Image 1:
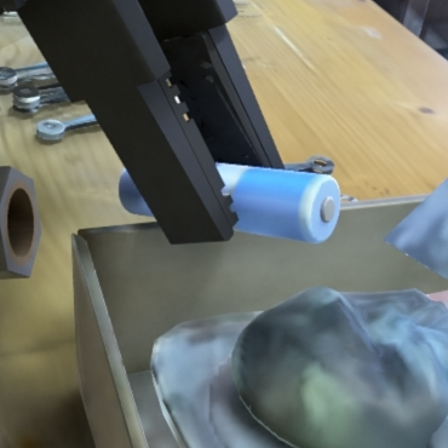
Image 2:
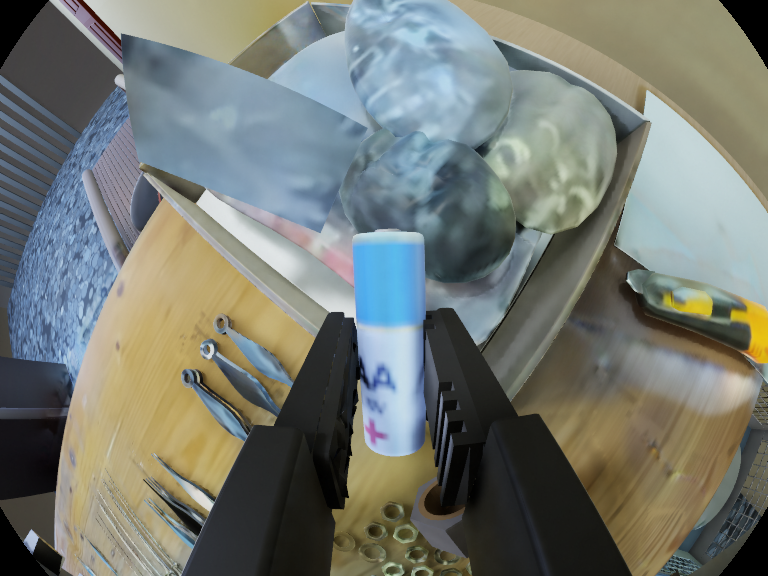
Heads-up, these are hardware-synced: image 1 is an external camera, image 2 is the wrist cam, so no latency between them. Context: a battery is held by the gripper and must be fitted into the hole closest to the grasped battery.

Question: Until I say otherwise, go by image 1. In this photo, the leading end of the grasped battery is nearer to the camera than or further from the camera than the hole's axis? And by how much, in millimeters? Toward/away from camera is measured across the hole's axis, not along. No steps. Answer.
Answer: 1.0 mm nearer

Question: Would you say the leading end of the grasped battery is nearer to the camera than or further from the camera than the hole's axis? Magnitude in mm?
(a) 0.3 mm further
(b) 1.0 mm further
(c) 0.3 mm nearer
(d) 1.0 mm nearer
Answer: d

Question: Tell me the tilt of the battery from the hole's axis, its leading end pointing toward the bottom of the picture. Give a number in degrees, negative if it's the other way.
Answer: -10

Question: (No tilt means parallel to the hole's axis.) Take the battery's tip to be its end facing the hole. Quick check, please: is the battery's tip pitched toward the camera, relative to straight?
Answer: No

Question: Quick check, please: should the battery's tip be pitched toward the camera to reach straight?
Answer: Yes
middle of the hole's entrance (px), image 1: (21, 222)
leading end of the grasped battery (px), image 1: (136, 184)
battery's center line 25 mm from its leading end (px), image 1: (223, 196)
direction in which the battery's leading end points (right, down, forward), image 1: [-0.80, -0.08, 0.60]
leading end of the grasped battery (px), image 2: (395, 441)
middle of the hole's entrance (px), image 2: (450, 494)
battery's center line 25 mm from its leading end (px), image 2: (392, 349)
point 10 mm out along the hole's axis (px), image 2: (437, 473)
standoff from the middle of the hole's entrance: 30.1 mm
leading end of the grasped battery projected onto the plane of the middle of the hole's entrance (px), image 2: (443, 512)
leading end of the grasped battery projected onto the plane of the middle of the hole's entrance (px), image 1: (18, 192)
